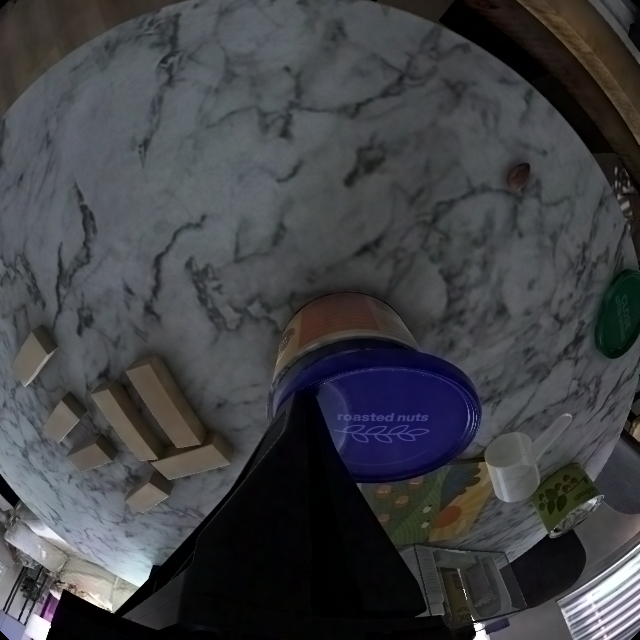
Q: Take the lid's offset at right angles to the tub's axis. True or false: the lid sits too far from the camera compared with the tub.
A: False
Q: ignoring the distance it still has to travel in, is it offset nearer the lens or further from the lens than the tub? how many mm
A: nearer the lens, 4 mm
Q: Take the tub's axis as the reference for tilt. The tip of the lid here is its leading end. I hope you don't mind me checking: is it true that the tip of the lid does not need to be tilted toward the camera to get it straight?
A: Yes
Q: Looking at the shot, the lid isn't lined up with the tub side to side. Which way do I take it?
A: Left
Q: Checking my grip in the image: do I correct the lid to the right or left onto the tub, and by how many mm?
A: Left, 9 mm
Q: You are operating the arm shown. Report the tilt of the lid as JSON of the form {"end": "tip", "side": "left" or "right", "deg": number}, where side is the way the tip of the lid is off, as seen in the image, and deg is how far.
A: {"end": "tip", "side": "right", "deg": 8}
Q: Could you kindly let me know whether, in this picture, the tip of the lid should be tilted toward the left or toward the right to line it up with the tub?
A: The tip should be tilted toward the left.
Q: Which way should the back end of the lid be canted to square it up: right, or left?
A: It should be canted right.
